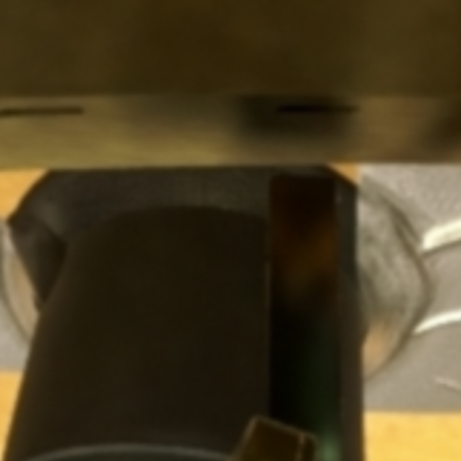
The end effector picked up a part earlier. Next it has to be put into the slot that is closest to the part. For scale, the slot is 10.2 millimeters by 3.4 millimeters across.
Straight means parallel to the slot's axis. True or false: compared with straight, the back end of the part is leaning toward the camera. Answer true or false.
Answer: true
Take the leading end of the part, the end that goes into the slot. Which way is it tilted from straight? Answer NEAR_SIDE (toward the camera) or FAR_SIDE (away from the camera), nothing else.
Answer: FAR_SIDE
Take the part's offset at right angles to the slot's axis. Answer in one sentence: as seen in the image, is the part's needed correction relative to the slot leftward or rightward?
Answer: Its needed correction is rightward.
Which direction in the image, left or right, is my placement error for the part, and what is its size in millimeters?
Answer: Left, 2.3 mm
